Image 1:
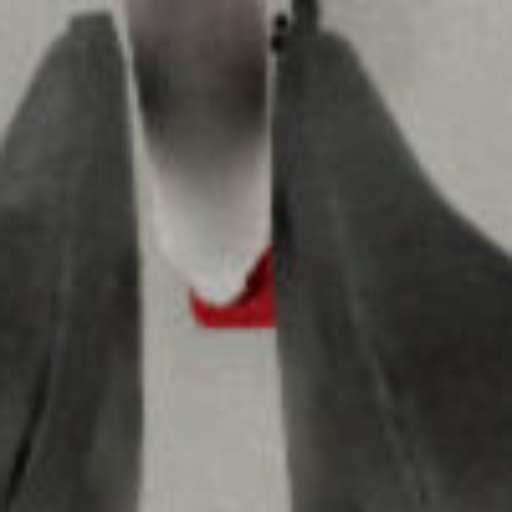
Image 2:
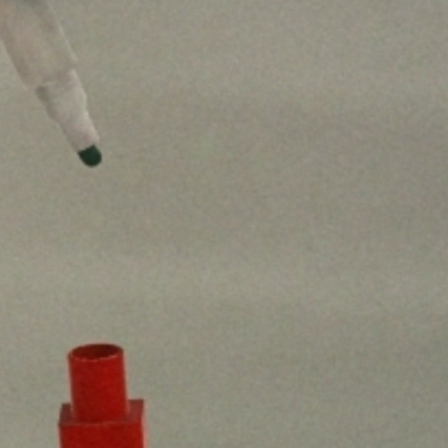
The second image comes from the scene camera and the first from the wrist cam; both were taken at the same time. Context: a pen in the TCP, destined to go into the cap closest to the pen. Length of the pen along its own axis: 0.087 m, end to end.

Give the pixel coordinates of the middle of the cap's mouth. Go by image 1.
(233, 268)
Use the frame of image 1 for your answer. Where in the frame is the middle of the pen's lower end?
(219, 295)
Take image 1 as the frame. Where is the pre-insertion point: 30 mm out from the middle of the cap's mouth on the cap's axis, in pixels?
(211, 267)
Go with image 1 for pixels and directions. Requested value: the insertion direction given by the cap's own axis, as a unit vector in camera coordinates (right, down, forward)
[0.10, 0.21, 0.97]
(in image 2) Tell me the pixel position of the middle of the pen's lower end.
(95, 166)
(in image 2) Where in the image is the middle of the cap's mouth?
(95, 351)
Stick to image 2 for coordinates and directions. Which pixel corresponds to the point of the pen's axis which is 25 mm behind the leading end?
(24, 22)
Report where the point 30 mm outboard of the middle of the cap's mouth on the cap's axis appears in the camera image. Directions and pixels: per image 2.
(79, 168)
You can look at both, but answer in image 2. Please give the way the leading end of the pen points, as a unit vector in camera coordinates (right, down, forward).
[0.44, 0.88, 0.16]
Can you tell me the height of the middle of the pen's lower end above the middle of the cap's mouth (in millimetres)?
30.0 mm
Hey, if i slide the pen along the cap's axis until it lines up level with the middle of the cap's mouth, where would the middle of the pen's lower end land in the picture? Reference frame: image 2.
(111, 349)
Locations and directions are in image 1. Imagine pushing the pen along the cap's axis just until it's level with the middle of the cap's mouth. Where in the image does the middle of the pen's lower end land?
(241, 292)
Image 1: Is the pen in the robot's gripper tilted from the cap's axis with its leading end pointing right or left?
left
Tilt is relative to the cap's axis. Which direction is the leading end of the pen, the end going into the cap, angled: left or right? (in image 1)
left
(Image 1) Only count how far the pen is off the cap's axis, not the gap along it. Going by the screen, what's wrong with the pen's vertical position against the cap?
It's low
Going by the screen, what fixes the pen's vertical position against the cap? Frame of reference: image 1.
Bring it higher
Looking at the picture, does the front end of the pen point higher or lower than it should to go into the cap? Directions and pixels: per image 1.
lower
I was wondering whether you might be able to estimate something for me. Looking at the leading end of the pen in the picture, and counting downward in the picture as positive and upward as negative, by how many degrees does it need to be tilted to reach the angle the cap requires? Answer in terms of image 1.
-22°
